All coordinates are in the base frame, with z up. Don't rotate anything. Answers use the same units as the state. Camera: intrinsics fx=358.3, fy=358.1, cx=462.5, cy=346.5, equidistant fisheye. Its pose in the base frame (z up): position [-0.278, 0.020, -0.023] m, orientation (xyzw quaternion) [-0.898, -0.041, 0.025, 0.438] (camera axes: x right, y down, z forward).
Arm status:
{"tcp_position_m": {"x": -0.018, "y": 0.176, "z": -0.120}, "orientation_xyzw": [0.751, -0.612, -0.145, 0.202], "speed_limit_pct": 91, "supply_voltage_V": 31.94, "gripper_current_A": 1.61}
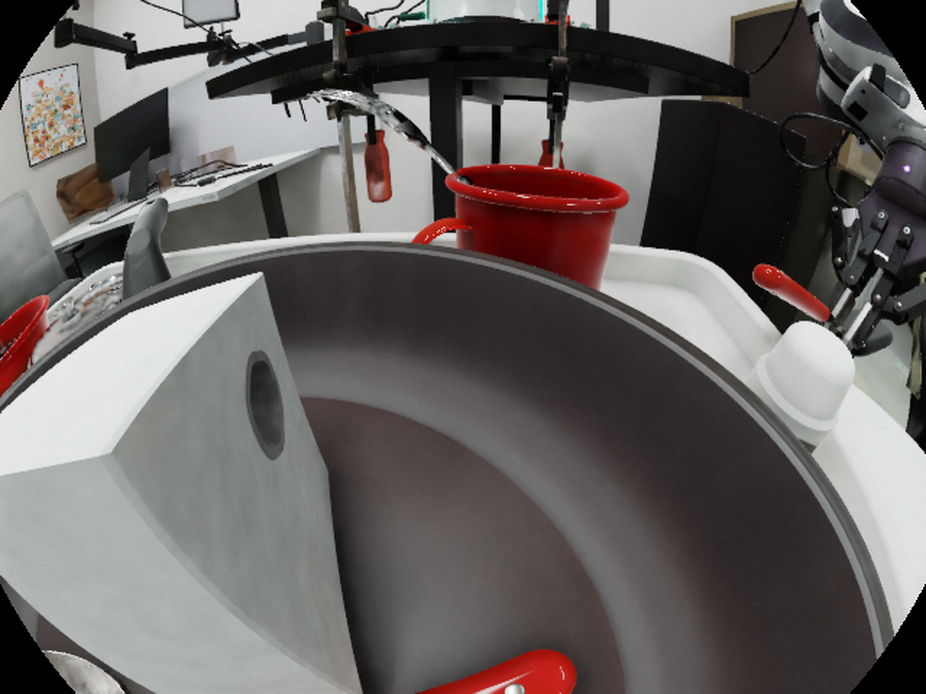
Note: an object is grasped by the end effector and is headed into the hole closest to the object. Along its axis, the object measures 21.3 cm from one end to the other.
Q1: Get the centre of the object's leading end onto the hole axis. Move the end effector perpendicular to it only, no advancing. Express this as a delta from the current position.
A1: {"x": 0.001, "y": -0.001, "z": -0.002}
